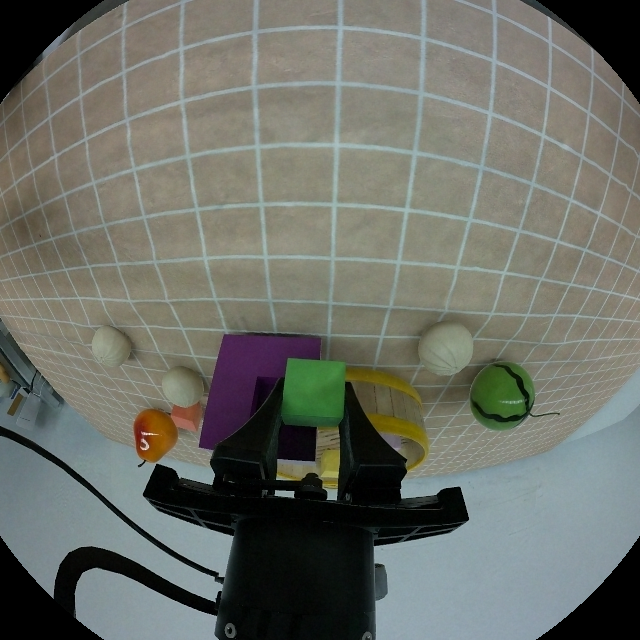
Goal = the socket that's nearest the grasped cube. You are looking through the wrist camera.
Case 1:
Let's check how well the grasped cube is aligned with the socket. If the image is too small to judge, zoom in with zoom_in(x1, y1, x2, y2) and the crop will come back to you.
zoom_in(220, 330, 420, 530)
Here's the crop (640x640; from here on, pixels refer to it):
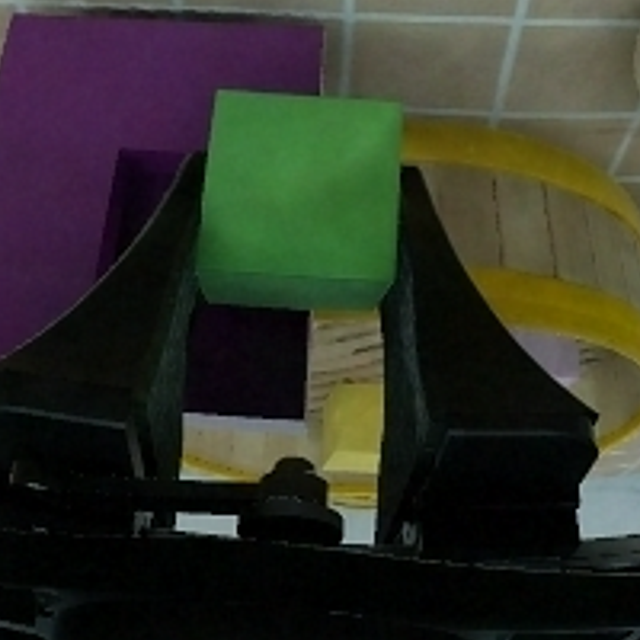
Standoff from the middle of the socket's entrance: 8.4 mm
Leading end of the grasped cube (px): [296, 231]
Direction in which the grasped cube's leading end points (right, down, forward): [-0.07, 0.54, 0.84]
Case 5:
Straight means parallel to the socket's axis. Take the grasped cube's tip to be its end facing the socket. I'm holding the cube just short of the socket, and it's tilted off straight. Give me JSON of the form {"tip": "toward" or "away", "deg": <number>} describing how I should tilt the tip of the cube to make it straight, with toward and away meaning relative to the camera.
{"tip": "toward", "deg": 4}
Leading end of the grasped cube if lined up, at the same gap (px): [178, 212]
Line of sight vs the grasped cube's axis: 15 deg
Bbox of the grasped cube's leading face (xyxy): [207, 152, 381, 313]
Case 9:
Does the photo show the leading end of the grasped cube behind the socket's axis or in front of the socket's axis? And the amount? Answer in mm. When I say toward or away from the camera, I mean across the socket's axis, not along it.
11.1 mm in front
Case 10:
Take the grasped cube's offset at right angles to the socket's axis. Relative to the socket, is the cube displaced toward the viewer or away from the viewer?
Toward the viewer
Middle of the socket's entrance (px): [183, 224]
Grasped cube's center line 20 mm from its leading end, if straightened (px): [294, 199]
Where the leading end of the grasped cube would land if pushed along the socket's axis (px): [297, 243]
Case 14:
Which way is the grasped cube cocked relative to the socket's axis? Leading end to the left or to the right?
Left
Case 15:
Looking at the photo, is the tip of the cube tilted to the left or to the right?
To the left.
